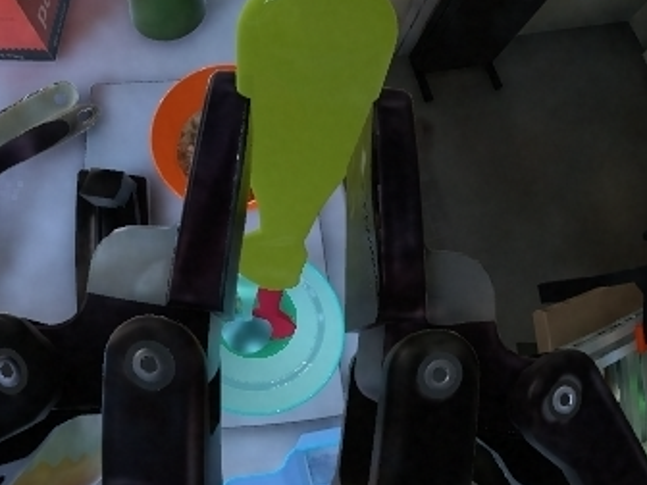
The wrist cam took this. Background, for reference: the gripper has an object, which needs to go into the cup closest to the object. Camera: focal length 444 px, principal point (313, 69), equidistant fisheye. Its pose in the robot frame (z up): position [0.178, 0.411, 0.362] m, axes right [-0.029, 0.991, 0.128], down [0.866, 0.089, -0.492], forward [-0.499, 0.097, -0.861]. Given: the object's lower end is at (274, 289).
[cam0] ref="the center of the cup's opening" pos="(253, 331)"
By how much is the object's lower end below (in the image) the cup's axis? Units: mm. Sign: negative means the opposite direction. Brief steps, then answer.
Leading end at (274, 289), cup at (253, 331)
Gap along the axis ≈ 6.0 mm
Pushed straight in, it lands at (273, 289)
Its miss has a component of 41.9 px toward the top of the picture
Scale that way ≈ 2.04 px/mm
Offset = 41.9 / 2.04 = 20.5 mm
Final answer: -20.5
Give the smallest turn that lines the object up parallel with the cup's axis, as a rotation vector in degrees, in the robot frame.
[0, 10, 0]
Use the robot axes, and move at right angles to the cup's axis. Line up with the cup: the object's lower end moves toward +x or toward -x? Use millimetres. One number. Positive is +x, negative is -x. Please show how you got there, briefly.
Move to the right ≈ -9.1 mm, along [-0.03, 1.00, 0.00]
Move toward the bottom of the picture ≈ 20.5 mm, along [1.00, 0.03, 0.00]
x: -9.1 × -0.03 + 20.5 × 1.0 = 20.8 mm
Final answer: 20.8
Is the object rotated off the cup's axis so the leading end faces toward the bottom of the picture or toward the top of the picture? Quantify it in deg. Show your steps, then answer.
Leading end at (274, 289)
50 mm back along its center line: (281, 262)
If it were straight, that would be at (280, 287)
The difference has a component of 24.5 px toward the top of the picture
At about 2.73 px/mm, that's 24.5 / 2.73 = 9.0 mm
Its back end leans asin(9.0 / 50) = 10° that way, so its leading end points toward the bottom of the picture
Final answer: down, 10°
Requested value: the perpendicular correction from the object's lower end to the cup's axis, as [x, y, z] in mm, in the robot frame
[20.8, -8.5, 0.0]
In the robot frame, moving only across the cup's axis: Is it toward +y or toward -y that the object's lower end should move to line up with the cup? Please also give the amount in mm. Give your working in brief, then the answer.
Move to the right ≈ -9.1 mm, along [-0.03, 1.00, 0.00]
Move toward the bottom of the picture ≈ 20.5 mm, along [1.00, 0.03, 0.00]
y: -9.1 × 1.0 + 20.5 × 0.03 = -8.5 mm
Final answer: -y, 8.5 mm
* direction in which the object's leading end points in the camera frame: [-0.13, 0.64, 0.76]
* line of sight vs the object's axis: 12°
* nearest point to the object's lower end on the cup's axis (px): (253, 332)
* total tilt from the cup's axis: 10°
